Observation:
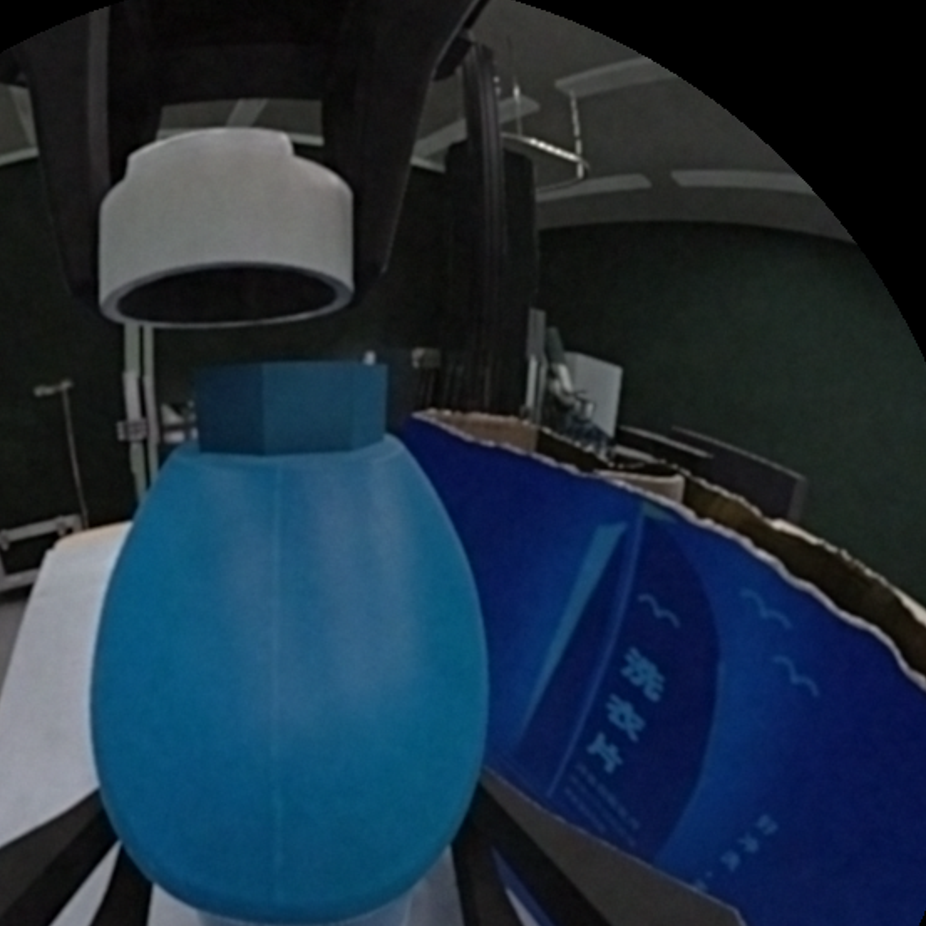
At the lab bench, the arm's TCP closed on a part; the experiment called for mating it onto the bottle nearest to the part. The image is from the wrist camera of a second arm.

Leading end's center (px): (226, 302)
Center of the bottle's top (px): (285, 363)
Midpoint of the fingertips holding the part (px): (225, 292)
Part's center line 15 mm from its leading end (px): (227, 204)
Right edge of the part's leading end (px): (351, 300)
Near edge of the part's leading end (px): (216, 263)
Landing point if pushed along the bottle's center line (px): (228, 366)
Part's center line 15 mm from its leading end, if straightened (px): (226, 199)

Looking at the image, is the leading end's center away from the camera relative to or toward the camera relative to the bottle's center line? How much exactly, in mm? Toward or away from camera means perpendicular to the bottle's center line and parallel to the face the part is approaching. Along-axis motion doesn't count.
Can't tell exactly from this view: somewhere between 9 mm toward and 7 mm away. I'd look again from closer, or from another side.

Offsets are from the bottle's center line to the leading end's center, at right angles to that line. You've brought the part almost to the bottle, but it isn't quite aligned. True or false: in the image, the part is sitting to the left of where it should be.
True

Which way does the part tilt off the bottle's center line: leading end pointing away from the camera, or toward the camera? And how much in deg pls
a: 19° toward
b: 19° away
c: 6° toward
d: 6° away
c
